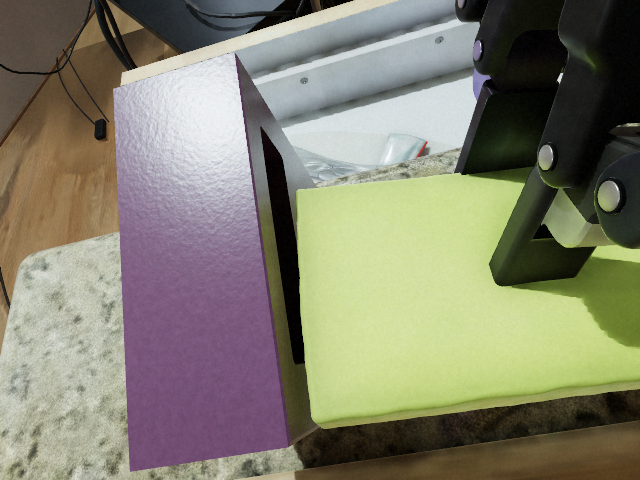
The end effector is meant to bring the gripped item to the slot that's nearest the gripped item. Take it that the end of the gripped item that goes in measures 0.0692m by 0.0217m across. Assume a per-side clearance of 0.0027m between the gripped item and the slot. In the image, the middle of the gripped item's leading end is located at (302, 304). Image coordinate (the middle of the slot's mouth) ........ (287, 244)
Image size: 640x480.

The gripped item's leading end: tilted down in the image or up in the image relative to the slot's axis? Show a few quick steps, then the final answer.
Leading end at (302, 304)
50 mm back along its center line: (473, 284)
If it were straight, that would be at (476, 268)
The difference has a component of 17.4 px down in the image
At about 3.56 px/mm, that's 17.4 / 3.56 = 4.9 mm
Its tail end leans asin(4.9 / 50) = 6° that way, so its leading end points up in the image
So: up
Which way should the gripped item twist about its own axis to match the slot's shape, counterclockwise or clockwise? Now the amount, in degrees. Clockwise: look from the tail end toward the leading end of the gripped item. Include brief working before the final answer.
Across its leading end, its midline runs from (294, 208) to (311, 427)
Matched to the slot, that would run from (291, 197) to (314, 427)
So it's rolled about 13° clockwise
So: counterclockwise, 13 degrees
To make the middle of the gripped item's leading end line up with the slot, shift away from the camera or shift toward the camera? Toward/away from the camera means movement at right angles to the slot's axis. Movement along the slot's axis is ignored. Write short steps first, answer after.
Leading end at (302, 304), slot at (287, 244)
Gap along the axis ≈ 2.9 mm
Pushed straight in, it lands at (292, 306)
Its miss has a component of 7.7 px toward the camera
Scale that way ≈ 0.78 px/mm
Offset = 7.7 / 0.78 = 9.9 mm
So: away
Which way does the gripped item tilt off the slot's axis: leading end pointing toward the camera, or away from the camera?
toward
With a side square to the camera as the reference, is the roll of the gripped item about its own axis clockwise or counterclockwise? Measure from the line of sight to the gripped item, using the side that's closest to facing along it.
clockwise
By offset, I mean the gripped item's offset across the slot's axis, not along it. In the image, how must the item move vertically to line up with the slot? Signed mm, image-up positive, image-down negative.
+18.7 mm
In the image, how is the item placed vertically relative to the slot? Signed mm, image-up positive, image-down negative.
-18.7 mm
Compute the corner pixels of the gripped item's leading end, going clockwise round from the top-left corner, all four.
(290, 188), (298, 223), (315, 431), (308, 420)
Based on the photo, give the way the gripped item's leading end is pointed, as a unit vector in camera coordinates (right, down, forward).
[-0.99, 0.12, 0.02]
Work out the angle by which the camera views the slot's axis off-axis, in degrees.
77 degrees
